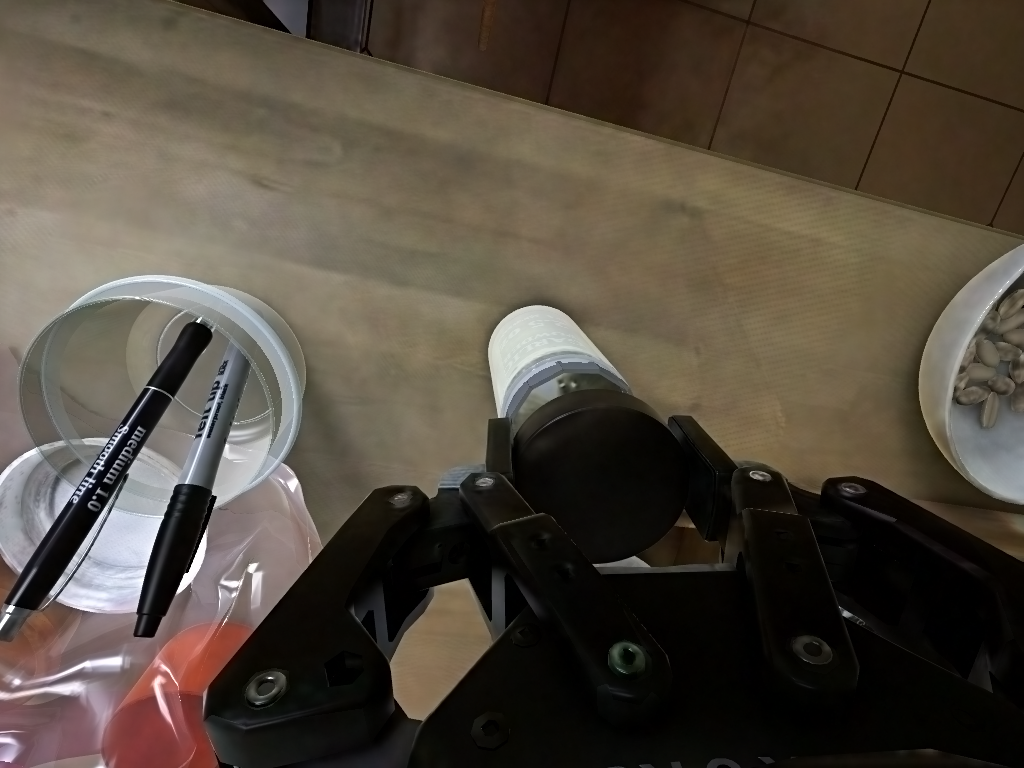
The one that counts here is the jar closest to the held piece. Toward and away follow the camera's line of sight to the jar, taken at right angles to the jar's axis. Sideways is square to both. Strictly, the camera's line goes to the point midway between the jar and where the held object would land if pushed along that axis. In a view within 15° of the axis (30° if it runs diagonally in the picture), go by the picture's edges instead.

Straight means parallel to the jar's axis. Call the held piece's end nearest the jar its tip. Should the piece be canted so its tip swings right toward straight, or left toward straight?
Left

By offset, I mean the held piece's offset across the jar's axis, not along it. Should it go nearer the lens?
Yes

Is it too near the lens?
No

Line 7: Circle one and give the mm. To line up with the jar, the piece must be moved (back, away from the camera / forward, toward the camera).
Forward, toward the camera, 4 mm
